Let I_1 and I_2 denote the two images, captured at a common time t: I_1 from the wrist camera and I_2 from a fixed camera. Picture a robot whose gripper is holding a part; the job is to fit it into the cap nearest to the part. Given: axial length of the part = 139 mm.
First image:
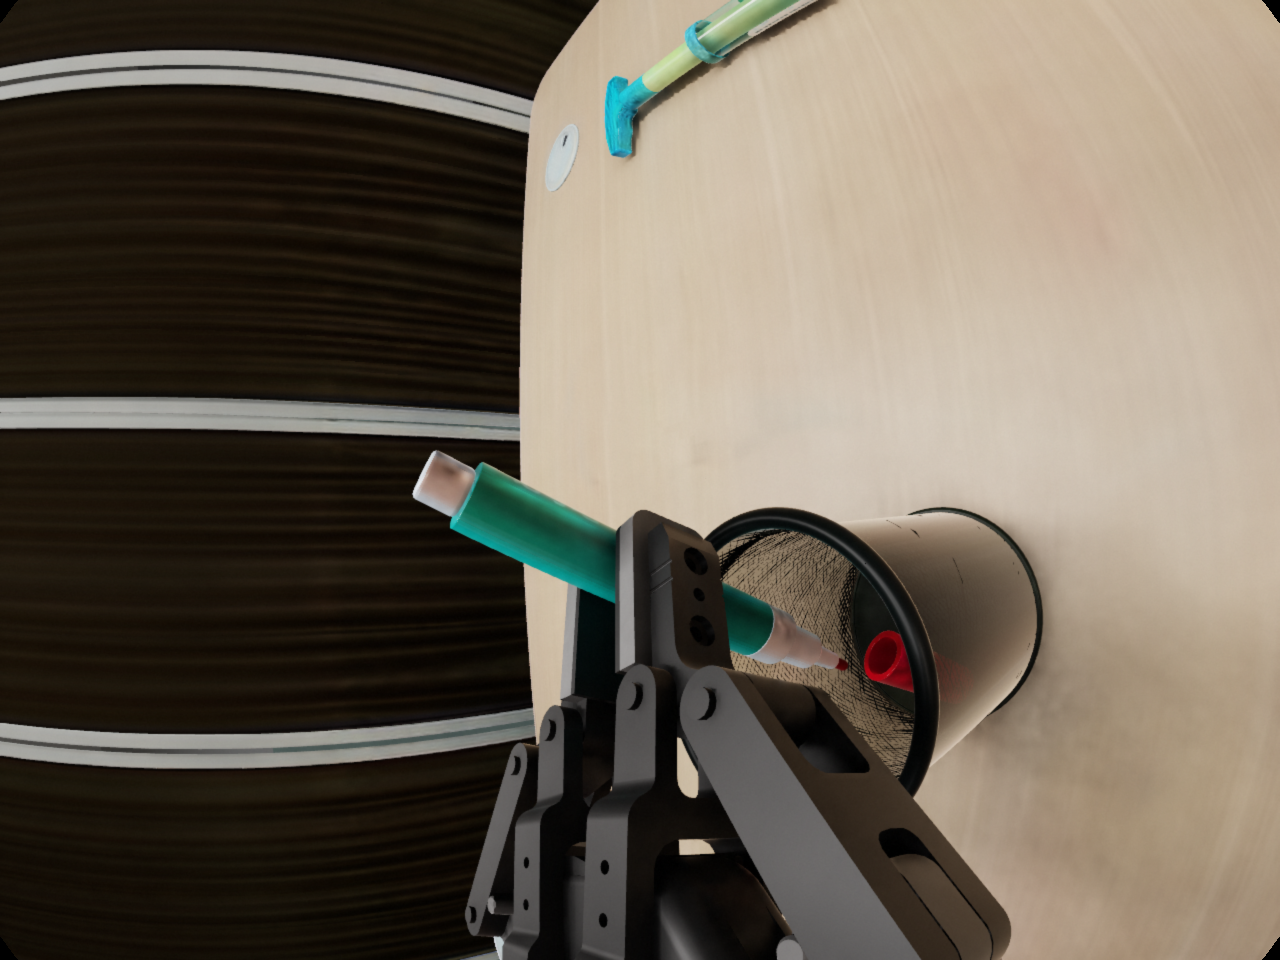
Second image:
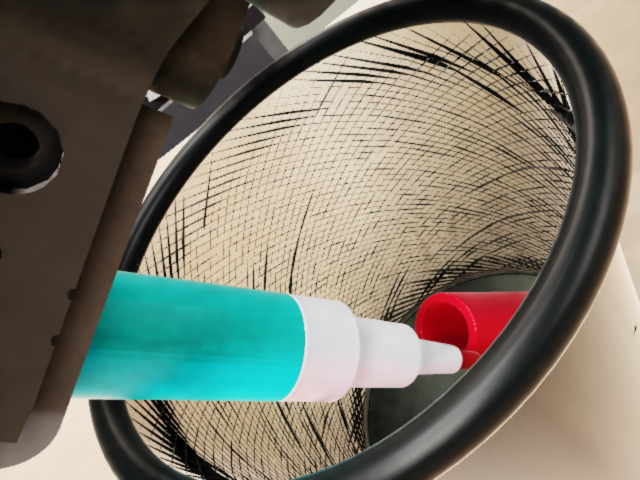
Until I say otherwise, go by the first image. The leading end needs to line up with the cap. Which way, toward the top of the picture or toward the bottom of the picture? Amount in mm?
Up, 7.5 mm
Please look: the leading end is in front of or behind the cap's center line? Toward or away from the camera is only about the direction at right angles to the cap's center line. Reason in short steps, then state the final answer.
The first image: leading end at [845, 666], cap at [882, 655]
The second image: leading end at [478, 361], cap at [443, 330]
Let g be the gap along the axis, d the offset away from the first image's camera, and s the offset downward in the first image
s ≈ 7.5 mm
In the first image it looks 9.7 mm out along the axis: 0.74 g + 0.67 d - 0.02 s = 9.7
In the second image it looks 6.6 mm across the axis (down is positive): 0.94 d - 0.35 s = 6.6
Solving: g = 4.4 mm, d = 9.8 mm
Answer: Behind
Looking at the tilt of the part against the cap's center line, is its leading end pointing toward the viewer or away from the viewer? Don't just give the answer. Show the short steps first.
Leading end at [845, 666]
50 mm back along its center line: [737, 621]
If it were straight, that would be at [719, 616]
The difference has a component of 15.0 px toward the viewer
At about 1.56 px/mm, that's 15.0 / 1.56 = 9.6 mm
Its rear end leans asin(9.6 / 50) = 11° that way, so its leading end points away from the viewer
Answer: Away
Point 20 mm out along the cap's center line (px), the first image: [837, 637]
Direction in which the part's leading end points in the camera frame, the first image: [0.81, 0.45, 0.38]
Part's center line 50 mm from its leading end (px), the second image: [240, 343]
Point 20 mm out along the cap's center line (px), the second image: [378, 339]
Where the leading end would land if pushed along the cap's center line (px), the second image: [491, 358]
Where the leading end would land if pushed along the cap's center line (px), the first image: [855, 669]
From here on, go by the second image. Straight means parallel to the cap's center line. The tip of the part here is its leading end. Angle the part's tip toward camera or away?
away
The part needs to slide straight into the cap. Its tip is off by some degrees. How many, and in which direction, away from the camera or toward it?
4 degrees, toward the camera.
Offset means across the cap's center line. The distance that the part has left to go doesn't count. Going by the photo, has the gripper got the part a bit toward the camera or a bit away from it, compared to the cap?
A bit toward the camera, 10.2 mm.
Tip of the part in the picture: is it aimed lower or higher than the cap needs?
lower
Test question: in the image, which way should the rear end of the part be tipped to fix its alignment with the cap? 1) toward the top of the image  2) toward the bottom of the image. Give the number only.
2
